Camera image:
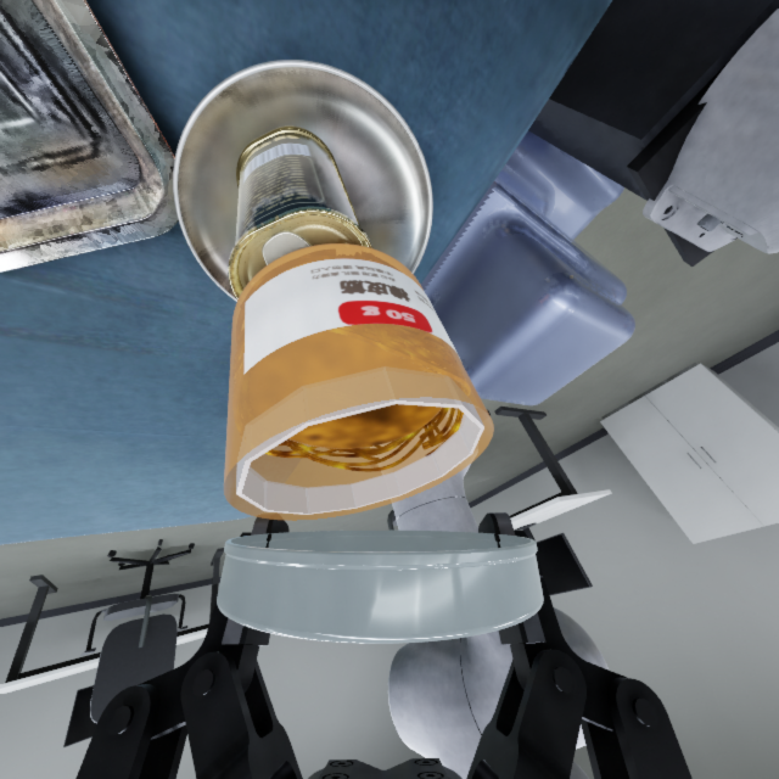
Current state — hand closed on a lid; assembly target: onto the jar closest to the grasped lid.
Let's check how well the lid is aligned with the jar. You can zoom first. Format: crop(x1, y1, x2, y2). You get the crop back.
crop(60, 290, 540, 770)
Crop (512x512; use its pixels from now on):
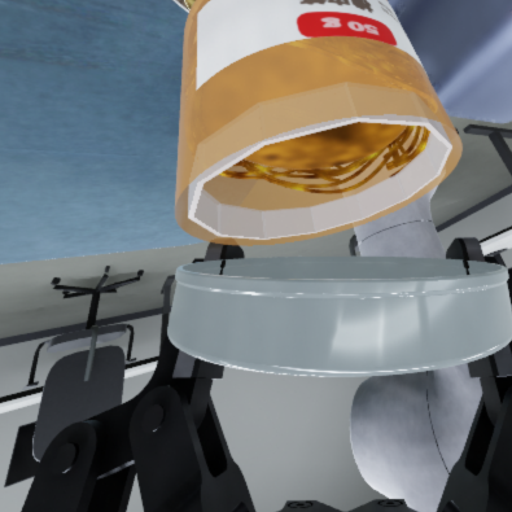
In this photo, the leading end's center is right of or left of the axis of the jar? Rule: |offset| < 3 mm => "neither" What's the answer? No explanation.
neither
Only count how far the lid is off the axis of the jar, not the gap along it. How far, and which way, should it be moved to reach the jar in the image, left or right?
0.6 mm right
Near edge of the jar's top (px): [315, 127]
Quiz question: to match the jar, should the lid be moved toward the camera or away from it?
Toward it
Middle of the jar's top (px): [330, 193]
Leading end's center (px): [343, 262]
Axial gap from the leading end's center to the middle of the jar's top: 0.0187 m
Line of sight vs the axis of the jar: 70 degrees
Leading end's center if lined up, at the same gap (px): [345, 258]
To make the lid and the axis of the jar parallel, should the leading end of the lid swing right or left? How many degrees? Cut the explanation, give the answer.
15 degrees left
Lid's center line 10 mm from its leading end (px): [343, 303]
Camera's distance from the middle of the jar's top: 10.1 cm
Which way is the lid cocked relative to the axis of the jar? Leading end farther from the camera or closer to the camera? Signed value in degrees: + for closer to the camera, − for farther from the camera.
13
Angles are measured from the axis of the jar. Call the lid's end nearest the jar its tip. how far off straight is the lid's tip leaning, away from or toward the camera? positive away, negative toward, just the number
-13°
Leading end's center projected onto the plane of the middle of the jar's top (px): [329, 200]
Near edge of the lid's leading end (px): [331, 280]
